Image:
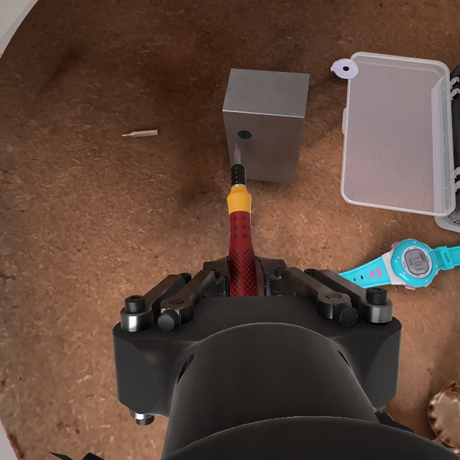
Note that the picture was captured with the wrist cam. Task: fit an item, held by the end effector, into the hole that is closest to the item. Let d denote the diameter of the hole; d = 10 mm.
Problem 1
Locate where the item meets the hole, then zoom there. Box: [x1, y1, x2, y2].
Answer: [190, 110, 290, 210]
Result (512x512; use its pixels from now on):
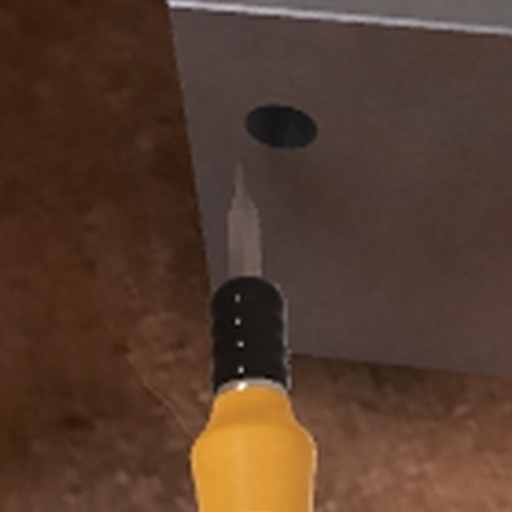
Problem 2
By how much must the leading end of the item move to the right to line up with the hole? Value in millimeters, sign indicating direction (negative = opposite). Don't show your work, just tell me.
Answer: 4.6
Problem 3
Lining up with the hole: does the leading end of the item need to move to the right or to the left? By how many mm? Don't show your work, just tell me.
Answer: Right, 4.6 mm
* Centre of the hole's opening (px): (281, 127)
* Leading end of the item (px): (240, 157)
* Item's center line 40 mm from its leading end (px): (252, 429)
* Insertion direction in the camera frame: [0.16, -0.92, 0.34]
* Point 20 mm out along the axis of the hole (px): (258, 256)
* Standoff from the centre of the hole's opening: 5.6 mm
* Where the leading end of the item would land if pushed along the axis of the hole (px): (247, 122)
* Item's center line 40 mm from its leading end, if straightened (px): (190, 426)
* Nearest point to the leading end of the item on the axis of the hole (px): (274, 162)
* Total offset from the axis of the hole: 4.6 mm
